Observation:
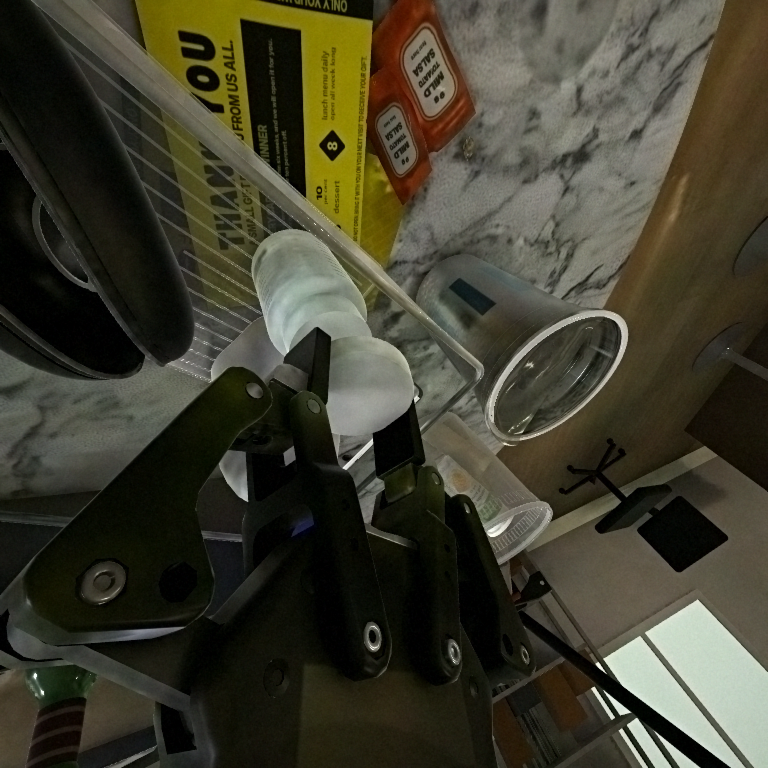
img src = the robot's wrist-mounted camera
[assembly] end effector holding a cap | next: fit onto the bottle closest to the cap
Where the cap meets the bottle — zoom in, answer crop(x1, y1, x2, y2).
crop(230, 230, 460, 460)
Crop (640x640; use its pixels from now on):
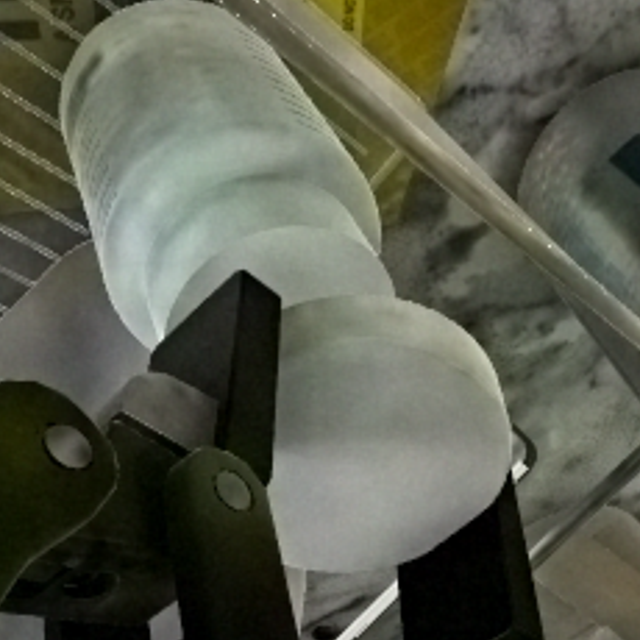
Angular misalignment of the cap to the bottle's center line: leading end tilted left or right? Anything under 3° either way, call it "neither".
Right
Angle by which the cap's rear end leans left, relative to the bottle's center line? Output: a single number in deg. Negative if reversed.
14
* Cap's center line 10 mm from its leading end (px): x=355, y=465
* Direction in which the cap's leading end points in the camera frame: [-0.13, -0.66, 0.74]
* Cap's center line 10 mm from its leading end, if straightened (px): x=372, y=461
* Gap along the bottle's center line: 25.9 mm
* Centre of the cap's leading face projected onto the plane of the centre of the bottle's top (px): x=300, y=328
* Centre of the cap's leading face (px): x=350, y=420
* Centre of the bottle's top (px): x=285, y=334
